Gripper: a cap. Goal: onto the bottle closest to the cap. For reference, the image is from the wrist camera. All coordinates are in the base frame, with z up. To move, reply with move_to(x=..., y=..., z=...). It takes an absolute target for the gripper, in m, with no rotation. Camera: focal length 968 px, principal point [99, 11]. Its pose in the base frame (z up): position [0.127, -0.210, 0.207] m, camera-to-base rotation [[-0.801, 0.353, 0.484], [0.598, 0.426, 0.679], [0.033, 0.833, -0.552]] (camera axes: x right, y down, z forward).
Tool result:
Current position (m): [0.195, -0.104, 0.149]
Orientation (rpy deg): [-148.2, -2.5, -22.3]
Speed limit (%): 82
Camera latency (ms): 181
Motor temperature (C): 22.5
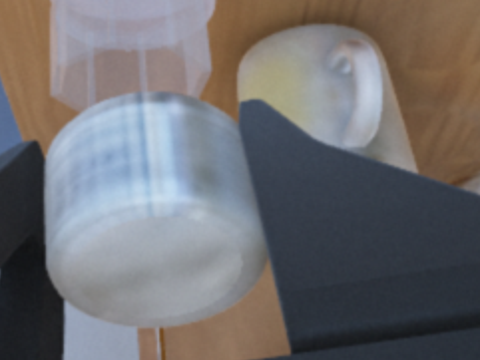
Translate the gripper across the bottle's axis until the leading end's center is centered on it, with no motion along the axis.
move_to(x=0.195, y=-0.107, z=0.149)
